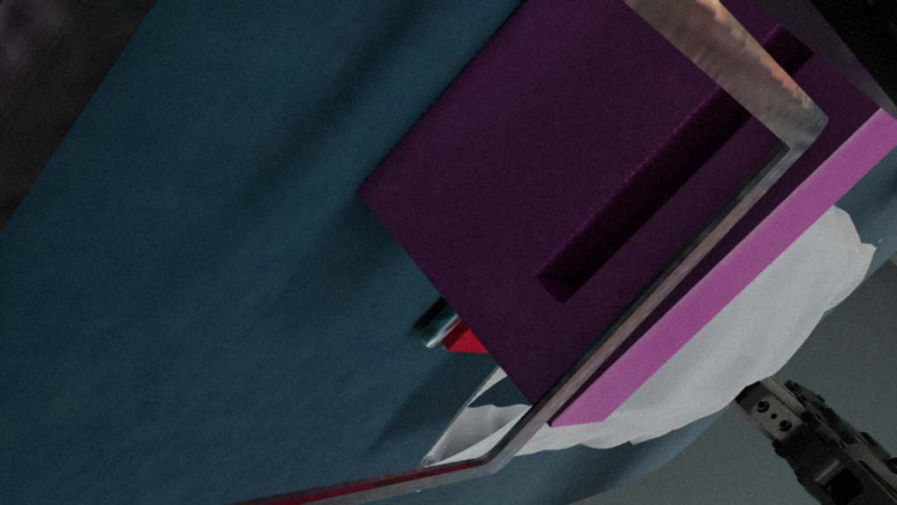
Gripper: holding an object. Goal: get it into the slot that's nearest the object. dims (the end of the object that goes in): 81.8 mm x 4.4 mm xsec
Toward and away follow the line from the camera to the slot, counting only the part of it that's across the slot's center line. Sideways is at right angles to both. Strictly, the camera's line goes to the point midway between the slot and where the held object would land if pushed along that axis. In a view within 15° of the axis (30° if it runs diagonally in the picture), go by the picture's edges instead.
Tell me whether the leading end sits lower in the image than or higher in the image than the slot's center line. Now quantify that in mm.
lower, 31 mm
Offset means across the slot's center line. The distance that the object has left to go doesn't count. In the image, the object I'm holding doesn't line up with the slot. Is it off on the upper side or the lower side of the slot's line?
lower
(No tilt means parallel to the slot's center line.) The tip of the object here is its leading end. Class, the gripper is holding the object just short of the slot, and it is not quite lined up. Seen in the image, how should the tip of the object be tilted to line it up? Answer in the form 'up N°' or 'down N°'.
down 4°
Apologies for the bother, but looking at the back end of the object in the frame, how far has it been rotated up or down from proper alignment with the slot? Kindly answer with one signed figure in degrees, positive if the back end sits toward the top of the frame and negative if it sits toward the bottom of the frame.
-4°
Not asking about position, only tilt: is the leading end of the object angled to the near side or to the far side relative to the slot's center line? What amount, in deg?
near side, 2 degrees
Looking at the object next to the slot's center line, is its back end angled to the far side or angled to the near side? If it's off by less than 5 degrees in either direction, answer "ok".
ok
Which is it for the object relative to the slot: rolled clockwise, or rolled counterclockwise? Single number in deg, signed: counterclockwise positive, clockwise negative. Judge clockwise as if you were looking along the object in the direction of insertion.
1
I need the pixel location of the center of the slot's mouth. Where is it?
(701,134)
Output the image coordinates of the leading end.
(646,303)
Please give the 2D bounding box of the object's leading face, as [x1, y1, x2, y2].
[486, 108, 832, 472]
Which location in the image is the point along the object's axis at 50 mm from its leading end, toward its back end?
(506,290)
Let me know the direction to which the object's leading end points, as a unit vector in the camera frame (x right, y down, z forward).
[0.51, 0.07, 0.85]
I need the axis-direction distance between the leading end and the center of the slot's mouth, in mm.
27 mm
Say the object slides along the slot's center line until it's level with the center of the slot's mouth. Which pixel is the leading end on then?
(686,312)
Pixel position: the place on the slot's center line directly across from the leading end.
(664,100)
